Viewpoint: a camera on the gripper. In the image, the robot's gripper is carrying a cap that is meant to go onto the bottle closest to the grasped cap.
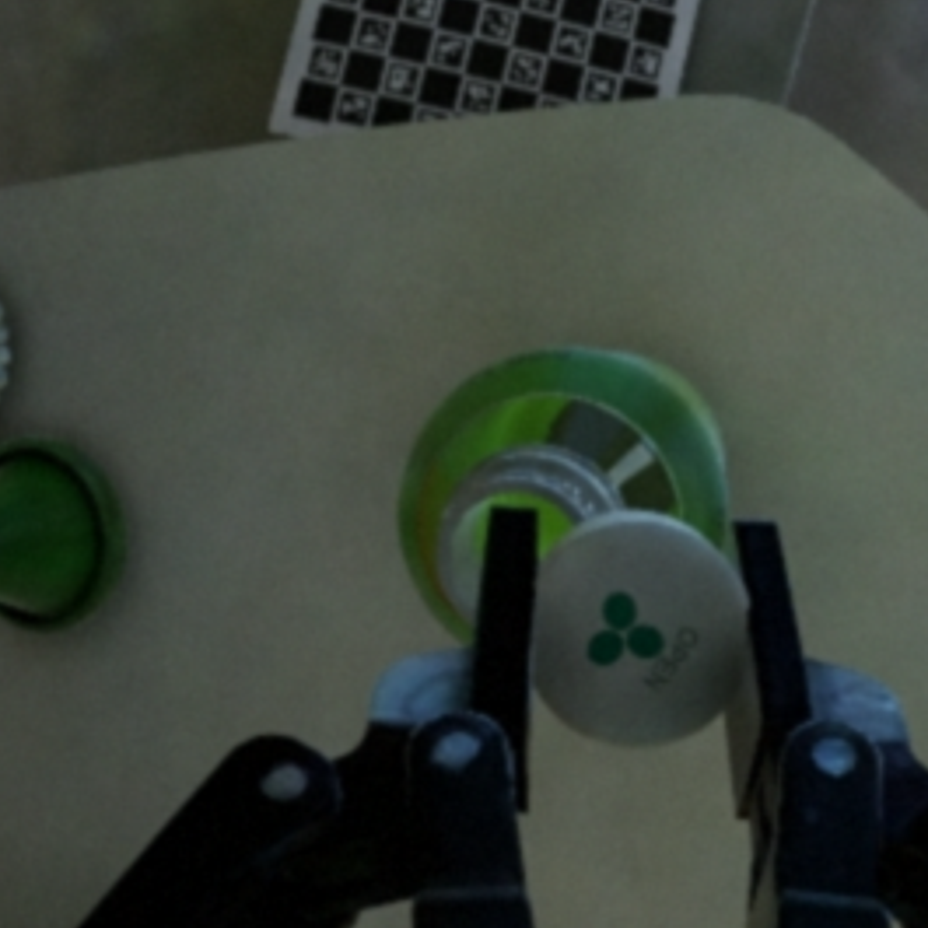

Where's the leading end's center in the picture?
(631,616)
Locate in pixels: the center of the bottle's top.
(515,560)
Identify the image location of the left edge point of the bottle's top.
(434,559)
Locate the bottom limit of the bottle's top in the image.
(517,642)
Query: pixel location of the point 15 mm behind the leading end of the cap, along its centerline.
(638,635)
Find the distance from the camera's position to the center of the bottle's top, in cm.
18.3 cm
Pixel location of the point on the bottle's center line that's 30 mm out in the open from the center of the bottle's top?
(479,598)
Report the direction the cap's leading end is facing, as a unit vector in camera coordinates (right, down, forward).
[-0.09, 0.00, 1.00]
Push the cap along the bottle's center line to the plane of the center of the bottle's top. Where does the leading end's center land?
(636,599)
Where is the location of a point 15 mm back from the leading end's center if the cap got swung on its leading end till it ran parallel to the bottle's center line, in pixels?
(623,639)
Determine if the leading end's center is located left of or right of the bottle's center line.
Right
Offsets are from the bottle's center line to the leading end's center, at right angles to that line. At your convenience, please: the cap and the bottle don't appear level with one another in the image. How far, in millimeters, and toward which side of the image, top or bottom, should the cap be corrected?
Toward the top, 5.7 mm
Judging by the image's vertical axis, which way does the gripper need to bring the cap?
Up
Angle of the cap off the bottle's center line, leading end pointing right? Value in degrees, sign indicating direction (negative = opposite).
-7
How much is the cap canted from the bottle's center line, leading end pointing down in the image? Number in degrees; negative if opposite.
2
